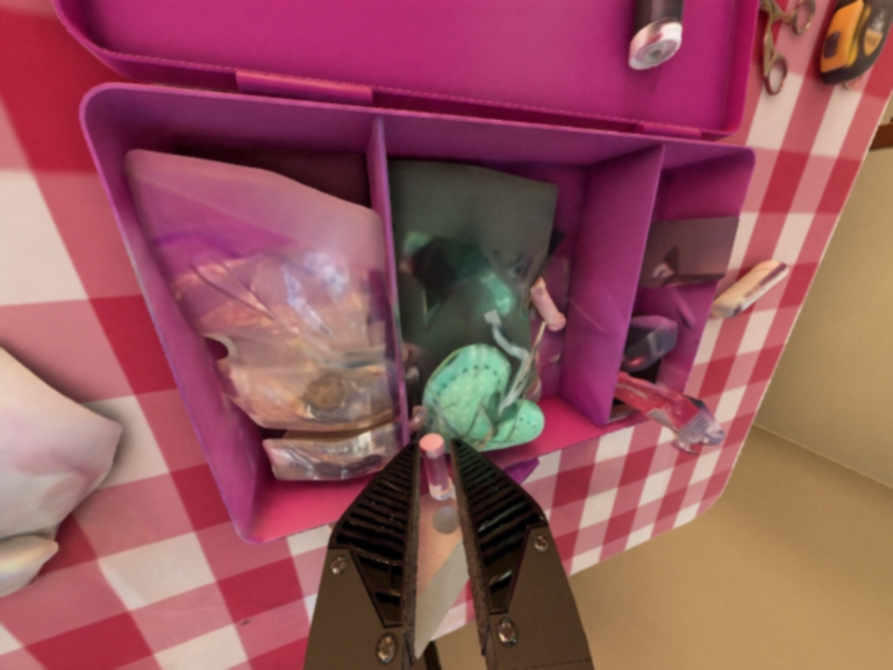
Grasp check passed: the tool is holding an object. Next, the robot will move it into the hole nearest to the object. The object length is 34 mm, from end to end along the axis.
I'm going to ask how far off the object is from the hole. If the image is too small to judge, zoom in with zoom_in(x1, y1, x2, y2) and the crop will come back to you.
zoom_in(360, 440, 520, 600)
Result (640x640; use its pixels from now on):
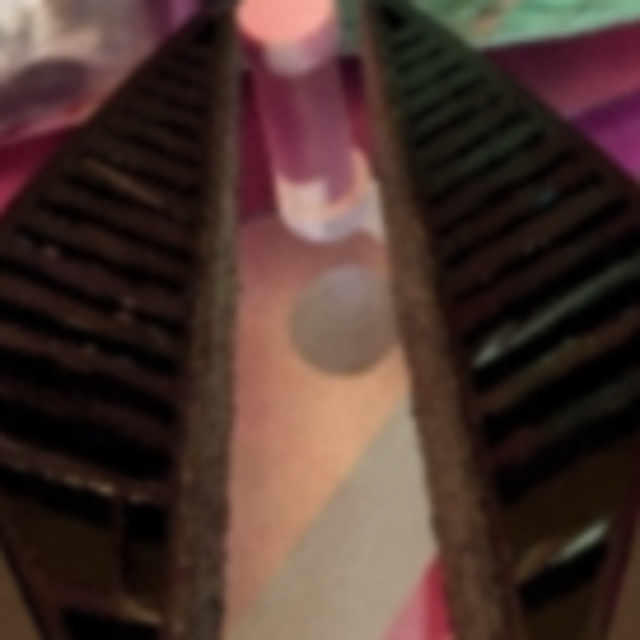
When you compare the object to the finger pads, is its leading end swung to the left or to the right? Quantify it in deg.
4 deg right
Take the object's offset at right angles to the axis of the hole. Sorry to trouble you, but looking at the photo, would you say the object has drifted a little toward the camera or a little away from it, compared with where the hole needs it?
away
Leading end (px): (327, 203)
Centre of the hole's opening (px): (345, 318)
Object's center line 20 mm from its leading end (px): (310, 88)
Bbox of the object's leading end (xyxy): [280, 164, 374, 246]
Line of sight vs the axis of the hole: 36 deg
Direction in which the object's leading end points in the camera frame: [0.10, 0.93, 0.36]
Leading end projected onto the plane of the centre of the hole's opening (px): (341, 289)
